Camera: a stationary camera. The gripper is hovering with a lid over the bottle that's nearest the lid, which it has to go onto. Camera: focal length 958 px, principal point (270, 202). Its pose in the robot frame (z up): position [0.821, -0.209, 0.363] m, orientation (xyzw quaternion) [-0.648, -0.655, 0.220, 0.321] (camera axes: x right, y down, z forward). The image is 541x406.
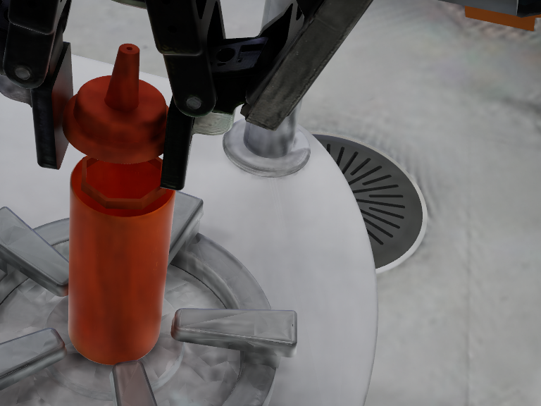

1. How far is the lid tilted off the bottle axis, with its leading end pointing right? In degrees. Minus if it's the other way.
-2

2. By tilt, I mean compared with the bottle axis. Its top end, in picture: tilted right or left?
right

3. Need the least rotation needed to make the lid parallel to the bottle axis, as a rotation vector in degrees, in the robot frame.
[2, 3, 0]

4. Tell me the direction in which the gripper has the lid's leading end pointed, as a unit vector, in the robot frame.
[0.06, -0.04, -1.00]

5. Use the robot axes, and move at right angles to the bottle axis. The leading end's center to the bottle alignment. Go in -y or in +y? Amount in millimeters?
+y, 2 mm

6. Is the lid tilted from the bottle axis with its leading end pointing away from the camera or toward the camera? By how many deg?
Toward, 3°
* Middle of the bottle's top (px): (124, 171)
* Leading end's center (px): (118, 130)
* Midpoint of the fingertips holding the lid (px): (117, 159)
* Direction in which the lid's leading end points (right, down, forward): [-0.17, 0.74, 0.65]
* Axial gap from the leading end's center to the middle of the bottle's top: 18 mm
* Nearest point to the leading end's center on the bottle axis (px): (125, 130)
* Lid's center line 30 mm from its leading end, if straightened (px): (121, 53)
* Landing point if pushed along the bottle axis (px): (117, 171)
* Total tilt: 4°
